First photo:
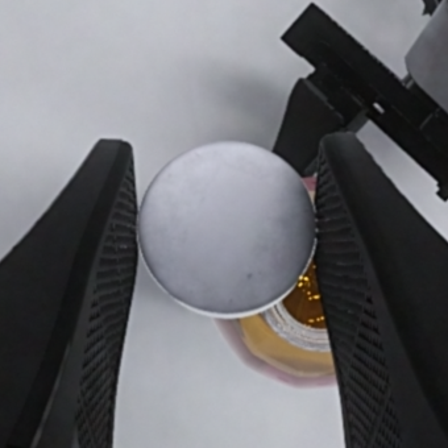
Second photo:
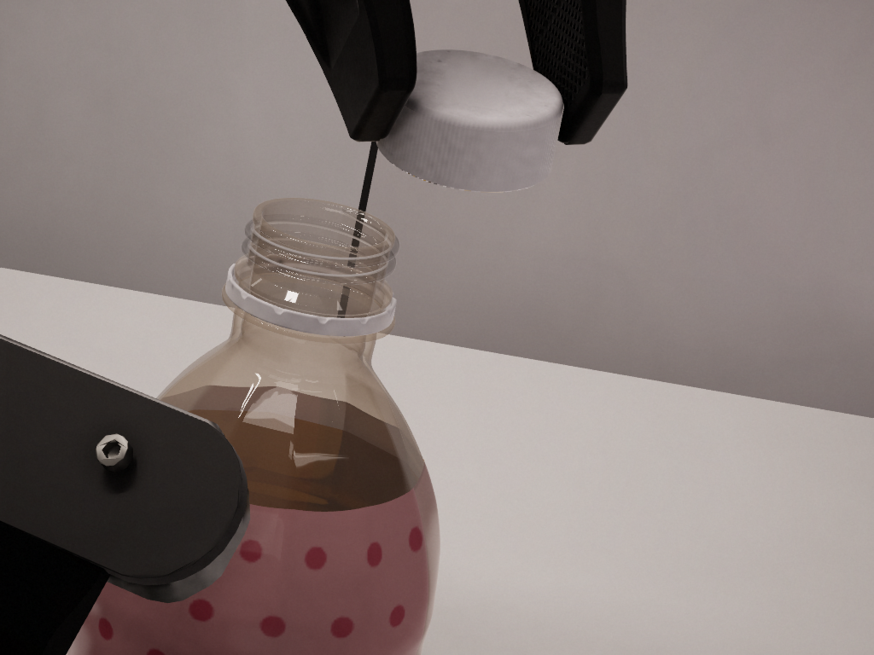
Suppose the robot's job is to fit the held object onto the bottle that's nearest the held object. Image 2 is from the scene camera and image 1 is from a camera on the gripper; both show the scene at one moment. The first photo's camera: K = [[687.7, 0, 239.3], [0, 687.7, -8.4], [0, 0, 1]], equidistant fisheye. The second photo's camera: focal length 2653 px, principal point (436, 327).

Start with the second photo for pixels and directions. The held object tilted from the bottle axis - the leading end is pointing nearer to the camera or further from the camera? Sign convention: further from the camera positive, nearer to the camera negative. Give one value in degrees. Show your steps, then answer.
Leading end at (463, 152)
10 mm back along its center line: (473, 98)
If it were straight, that would be at (475, 96)
The difference has a component of 2.2 px nearer to the camera
At about 1.58 px/mm, that's 2.2 / 1.58 = 1.4 mm
Its back end leans asin(1.4 / 10) = 8° that way, so its leading end points further from the camera
Final answer: 8

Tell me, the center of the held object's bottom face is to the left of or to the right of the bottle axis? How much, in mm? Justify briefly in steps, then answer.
Leading end at (463, 152), bottle at (325, 222)
Gap along the axis ≈ 18.0 mm
Pushed straight on, it lands at (443, 251)
Its miss has a component of 120.7 px to the right
Scale that way ≈ 5.83 px/mm
Offset = 120.7 / 5.83 = 20.7 mm
Final answer: right, 20.7 mm

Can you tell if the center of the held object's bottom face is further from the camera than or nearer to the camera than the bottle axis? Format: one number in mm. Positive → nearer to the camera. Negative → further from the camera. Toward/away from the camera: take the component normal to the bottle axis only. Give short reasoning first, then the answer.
Leading end at (463, 152), bottle at (325, 222)
Gap along the axis ≈ 18.0 mm
Pushed straight on, it lands at (443, 251)
Its miss has a component of 5.6 px nearer to the camera
Scale that way ≈ 1.86 px/mm
Offset = 5.6 / 1.86 = 3.0 mm
Final answer: 3.0

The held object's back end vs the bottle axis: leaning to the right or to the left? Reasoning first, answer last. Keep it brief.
Leading end at (463, 152)
10 mm back along its center line: (473, 98)
If it were straight, that would be at (475, 96)
The difference has a component of 1.7 px to the left
At about 5.98 px/mm, that's 1.7 / 5.98 = 0.3 mm
Its back end leans asin(0.3 / 10) = 2° that way, so its leading end points to the right
Final answer: left
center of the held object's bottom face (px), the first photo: (227, 237)
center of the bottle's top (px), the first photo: (325, 288)
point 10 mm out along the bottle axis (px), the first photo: (327, 290)
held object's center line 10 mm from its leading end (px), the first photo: (226, 227)
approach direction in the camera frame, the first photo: [0.08, 0.40, 0.91]
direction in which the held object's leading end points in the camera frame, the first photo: [0.00, 0.50, 0.86]
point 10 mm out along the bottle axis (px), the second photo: (336, 167)
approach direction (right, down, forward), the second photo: [-0.19, 0.92, 0.35]
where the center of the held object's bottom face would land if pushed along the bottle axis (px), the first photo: (236, 241)

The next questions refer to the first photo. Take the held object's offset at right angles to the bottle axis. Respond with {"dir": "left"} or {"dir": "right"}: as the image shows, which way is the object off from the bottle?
{"dir": "left"}

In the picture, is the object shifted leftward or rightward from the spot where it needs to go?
It's shifted leftward.
